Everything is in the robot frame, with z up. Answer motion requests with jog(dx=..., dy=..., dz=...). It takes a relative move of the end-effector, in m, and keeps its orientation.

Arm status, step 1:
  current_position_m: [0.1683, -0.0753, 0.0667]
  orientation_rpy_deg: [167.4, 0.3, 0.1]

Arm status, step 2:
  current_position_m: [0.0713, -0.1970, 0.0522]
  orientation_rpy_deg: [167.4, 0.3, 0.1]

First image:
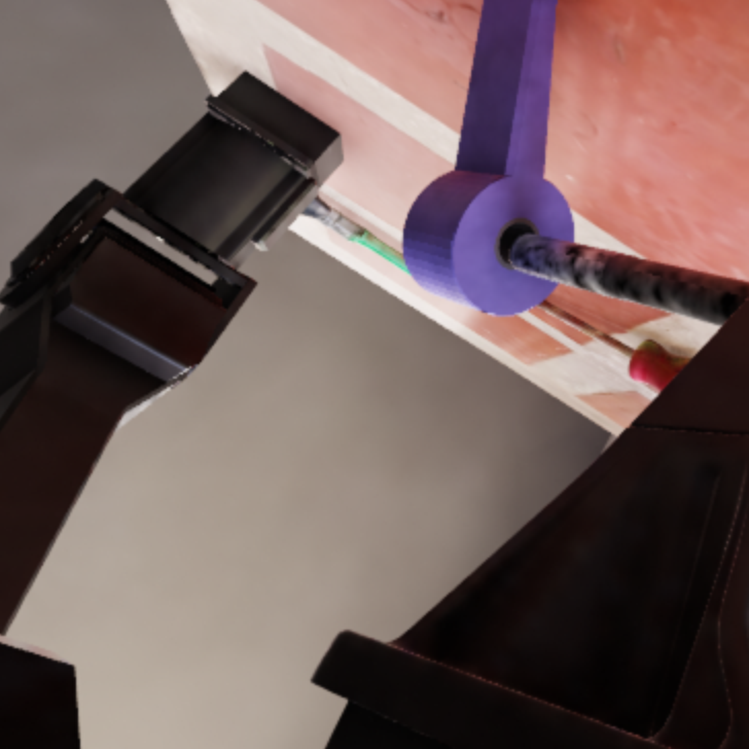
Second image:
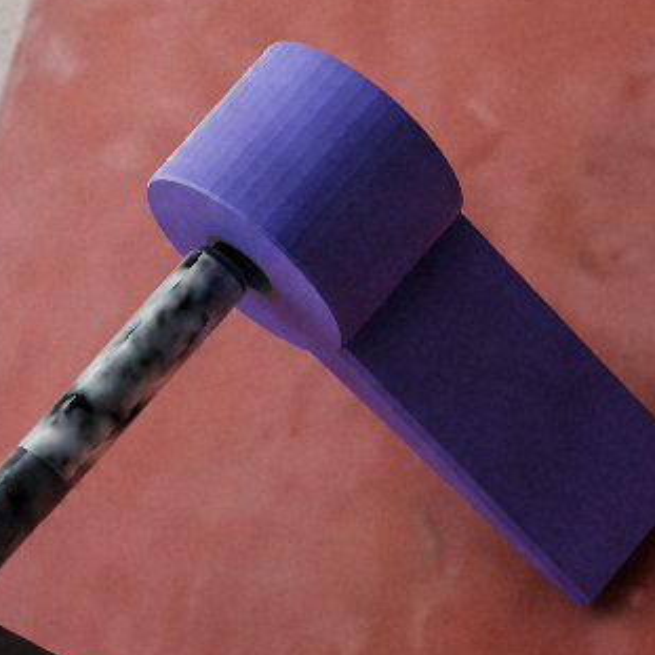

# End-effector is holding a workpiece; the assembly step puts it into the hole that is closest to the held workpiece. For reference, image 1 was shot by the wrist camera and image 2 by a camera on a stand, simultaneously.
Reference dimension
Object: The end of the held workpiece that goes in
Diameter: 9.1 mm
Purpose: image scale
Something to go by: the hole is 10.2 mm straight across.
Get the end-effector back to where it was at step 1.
jog(dx=0.0970, dy=0.1217, dz=0.0145)
